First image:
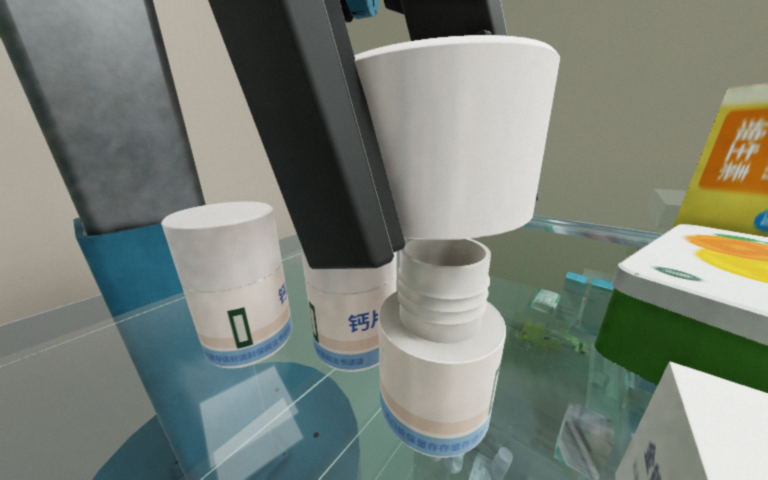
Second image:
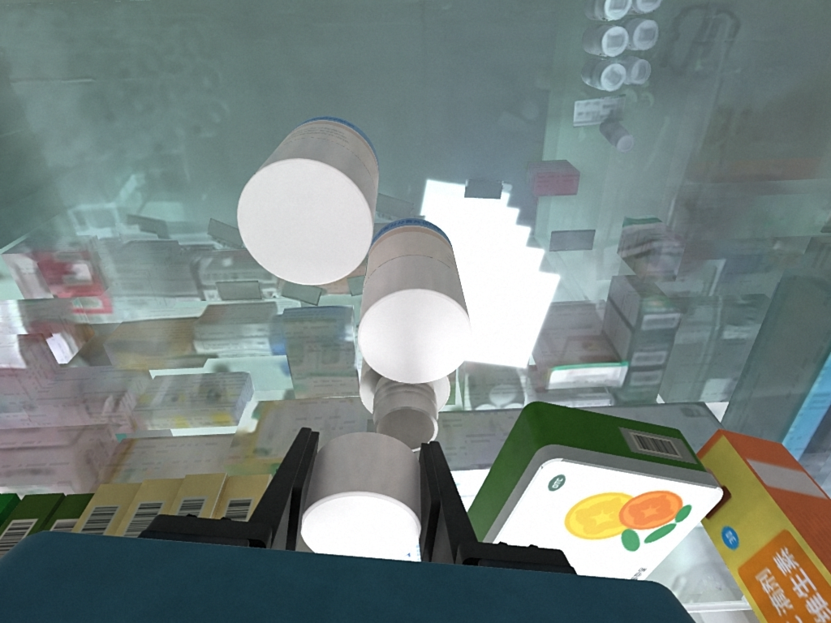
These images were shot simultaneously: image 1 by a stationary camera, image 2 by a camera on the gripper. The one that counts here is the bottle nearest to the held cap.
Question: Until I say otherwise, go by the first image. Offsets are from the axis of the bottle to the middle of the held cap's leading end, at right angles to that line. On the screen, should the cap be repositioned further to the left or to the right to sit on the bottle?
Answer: It should be repositioned further to the right.

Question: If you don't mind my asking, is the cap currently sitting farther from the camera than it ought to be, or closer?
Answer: closer

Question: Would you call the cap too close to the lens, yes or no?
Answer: Yes

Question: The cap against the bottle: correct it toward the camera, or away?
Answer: away
